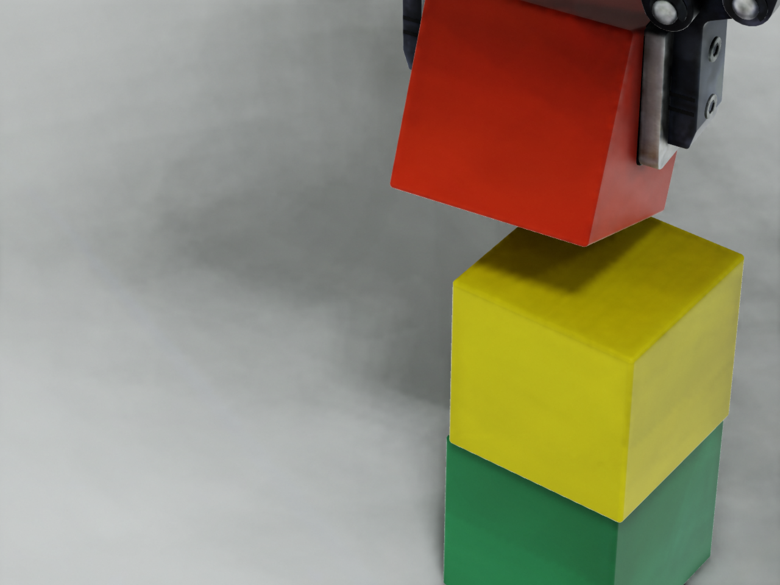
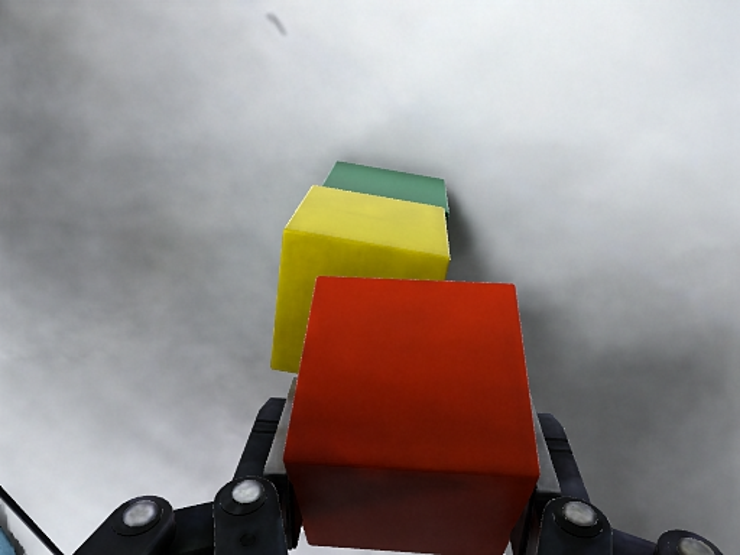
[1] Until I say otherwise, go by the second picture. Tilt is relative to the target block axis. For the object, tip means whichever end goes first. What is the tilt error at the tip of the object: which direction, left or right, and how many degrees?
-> Left, 3°

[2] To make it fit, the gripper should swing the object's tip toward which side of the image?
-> Right

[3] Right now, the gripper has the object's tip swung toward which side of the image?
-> Left

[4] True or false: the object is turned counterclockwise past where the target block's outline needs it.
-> True

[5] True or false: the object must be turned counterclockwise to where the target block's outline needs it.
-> False

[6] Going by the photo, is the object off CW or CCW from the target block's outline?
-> It's off 8° CCW.

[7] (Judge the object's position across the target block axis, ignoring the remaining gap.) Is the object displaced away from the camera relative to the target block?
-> No

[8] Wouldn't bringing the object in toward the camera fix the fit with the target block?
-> No

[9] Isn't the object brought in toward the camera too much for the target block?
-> Yes

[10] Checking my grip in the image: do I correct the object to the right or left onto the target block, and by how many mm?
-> Left, 17 mm

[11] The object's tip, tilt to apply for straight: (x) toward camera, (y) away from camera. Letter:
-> y
